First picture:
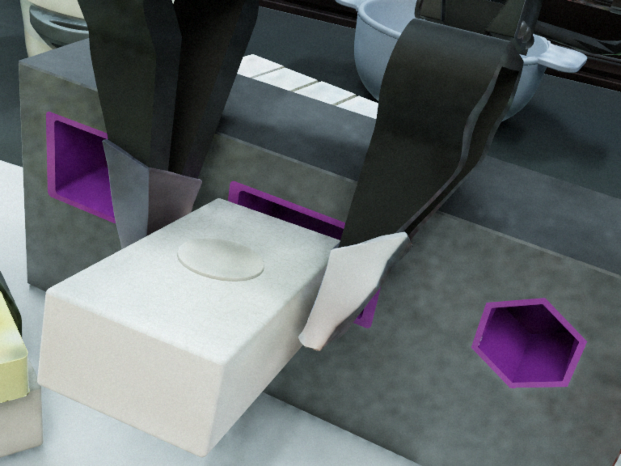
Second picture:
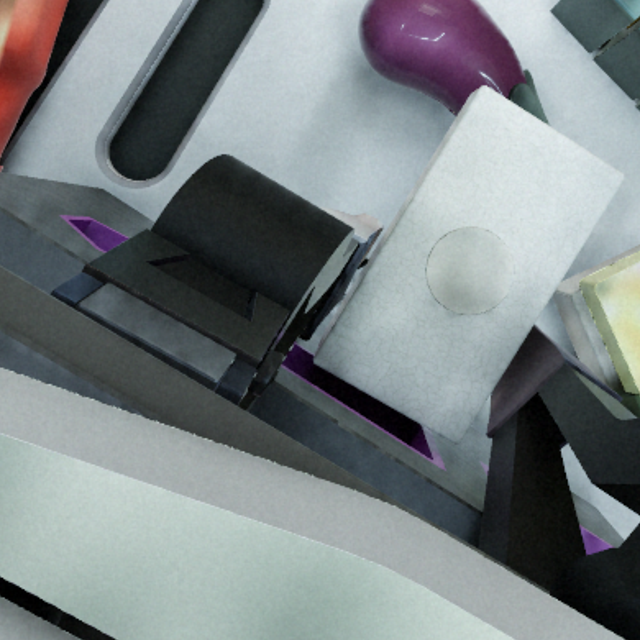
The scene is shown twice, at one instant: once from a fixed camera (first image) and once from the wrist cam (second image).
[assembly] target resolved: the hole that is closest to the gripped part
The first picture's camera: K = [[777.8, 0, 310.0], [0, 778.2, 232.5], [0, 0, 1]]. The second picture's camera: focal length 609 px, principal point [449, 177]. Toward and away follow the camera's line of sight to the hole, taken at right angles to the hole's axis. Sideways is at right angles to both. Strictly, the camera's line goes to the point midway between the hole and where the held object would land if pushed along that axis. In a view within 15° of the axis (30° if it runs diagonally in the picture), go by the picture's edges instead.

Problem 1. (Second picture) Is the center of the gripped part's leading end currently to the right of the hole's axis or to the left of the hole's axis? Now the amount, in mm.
right, 5 mm
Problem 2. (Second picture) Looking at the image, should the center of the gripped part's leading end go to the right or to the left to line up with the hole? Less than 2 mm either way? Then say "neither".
left
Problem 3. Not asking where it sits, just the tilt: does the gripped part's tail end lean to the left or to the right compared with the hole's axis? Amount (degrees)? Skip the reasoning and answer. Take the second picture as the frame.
left, 1.1°
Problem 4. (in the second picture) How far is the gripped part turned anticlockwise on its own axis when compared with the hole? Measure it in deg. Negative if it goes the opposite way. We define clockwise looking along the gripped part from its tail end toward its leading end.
0.5
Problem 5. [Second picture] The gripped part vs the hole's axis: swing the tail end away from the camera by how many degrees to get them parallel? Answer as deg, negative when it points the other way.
9.9
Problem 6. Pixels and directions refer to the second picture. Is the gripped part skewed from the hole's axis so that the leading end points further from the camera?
yes
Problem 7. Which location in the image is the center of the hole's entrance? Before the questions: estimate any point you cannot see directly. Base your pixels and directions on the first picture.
[300, 254]
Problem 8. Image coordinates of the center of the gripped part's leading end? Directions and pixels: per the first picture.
[273, 255]
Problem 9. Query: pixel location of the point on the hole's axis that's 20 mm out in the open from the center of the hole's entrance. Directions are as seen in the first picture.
[266, 289]
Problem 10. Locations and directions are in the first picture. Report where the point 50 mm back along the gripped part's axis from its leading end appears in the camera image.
[181, 328]
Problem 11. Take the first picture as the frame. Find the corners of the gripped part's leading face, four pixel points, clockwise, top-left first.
[217, 196], [349, 241], [330, 315], [204, 268]
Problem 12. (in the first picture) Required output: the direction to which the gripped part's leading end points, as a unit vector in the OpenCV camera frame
[0.35, -0.28, 0.89]
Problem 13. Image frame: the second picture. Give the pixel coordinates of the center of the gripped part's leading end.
[386, 386]
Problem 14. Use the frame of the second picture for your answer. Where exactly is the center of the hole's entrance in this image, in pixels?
[354, 395]
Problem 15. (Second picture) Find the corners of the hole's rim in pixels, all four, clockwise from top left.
[286, 338], [421, 424], [433, 461], [273, 358]
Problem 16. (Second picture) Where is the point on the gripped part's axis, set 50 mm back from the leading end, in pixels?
[497, 208]
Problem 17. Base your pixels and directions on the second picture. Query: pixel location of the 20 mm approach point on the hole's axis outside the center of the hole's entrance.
[401, 322]
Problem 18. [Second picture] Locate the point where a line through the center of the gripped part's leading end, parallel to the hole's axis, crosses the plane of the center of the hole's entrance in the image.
[373, 407]
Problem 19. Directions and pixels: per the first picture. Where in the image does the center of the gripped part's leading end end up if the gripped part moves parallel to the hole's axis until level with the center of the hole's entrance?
[283, 246]
